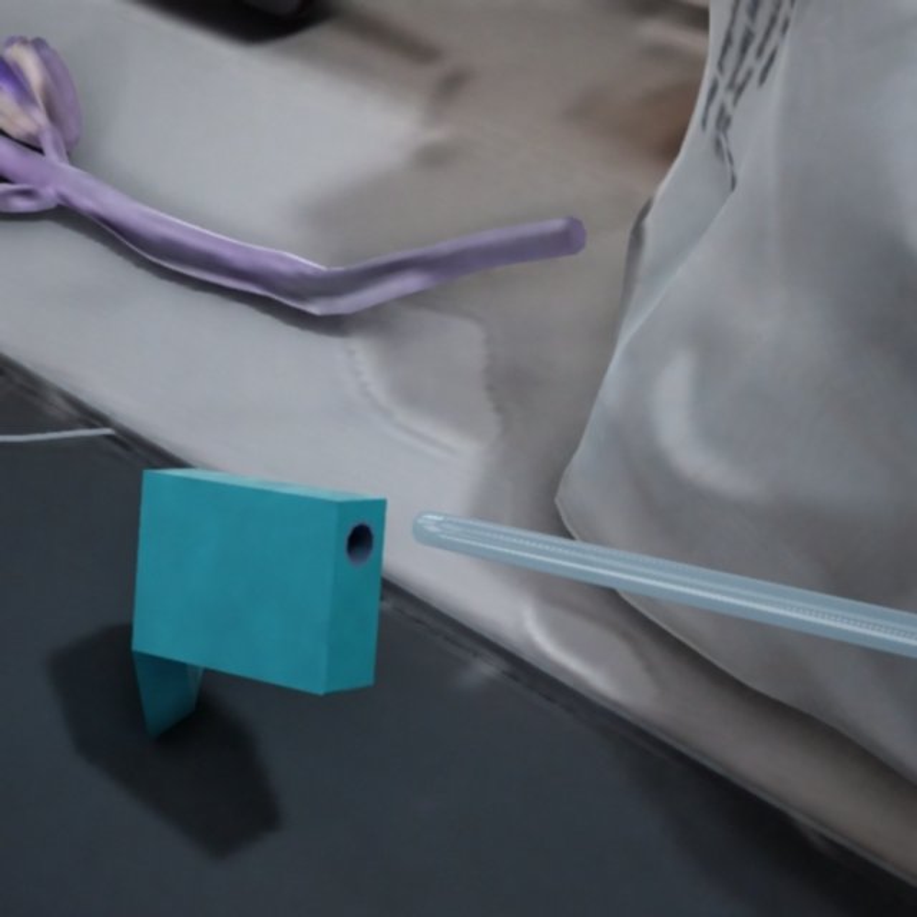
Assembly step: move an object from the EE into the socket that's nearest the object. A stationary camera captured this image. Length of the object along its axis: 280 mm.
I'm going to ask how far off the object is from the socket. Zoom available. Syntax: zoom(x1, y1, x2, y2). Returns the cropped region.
zoom(310, 400, 600, 690)
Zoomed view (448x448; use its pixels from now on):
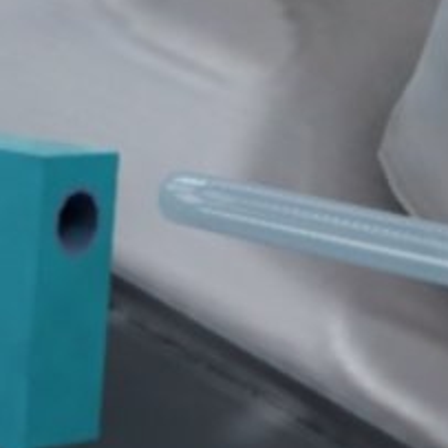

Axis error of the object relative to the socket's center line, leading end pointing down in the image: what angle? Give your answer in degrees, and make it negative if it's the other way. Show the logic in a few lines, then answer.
Leading end at (163, 192)
30 mm back along its center line: (355, 235)
If it were straight, that would be at (363, 225)
The difference has a component of 10.7 px down in the image
At about 8.43 px/mm, that's 10.7 / 8.43 = 1.3 mm
Its back end leans asin(1.3 / 30) = 2° that way, so its leading end points up in the image
So: -2

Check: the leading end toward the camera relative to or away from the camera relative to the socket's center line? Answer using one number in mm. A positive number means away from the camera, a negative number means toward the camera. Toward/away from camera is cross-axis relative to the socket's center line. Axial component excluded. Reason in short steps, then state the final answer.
Leading end at (163, 192), socket at (77, 222)
Gap along the axis ≈ 14.3 mm
Pushed straight in, it lands at (74, 178)
Its miss has a component of 10.6 px toward the camera
Scale that way ≈ 4.85 px/mm
Offset = 10.6 / 4.85 = 2.2 mm
So: -2.2
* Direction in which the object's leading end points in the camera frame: [-0.77, -0.15, 0.62]
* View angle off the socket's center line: 52 deg
